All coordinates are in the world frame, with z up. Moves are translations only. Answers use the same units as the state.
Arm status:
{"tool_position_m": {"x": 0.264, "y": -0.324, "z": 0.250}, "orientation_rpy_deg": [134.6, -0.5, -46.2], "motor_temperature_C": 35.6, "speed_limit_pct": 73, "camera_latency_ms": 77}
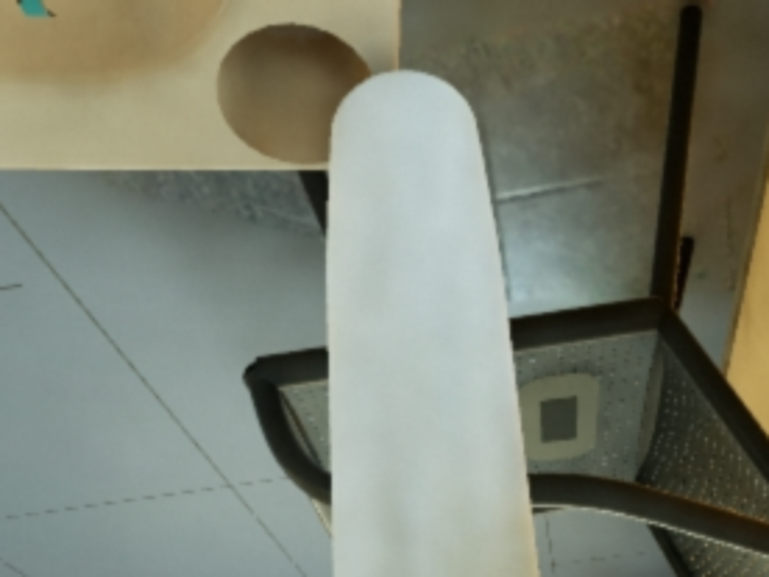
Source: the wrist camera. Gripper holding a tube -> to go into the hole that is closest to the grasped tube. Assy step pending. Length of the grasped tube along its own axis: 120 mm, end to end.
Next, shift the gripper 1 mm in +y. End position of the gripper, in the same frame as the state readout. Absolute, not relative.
{"x": 0.264, "y": -0.323, "z": 0.250}
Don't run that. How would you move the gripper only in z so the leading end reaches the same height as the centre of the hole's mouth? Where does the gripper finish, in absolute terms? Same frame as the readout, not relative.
{"x": 0.264, "y": -0.324, "z": 0.246}
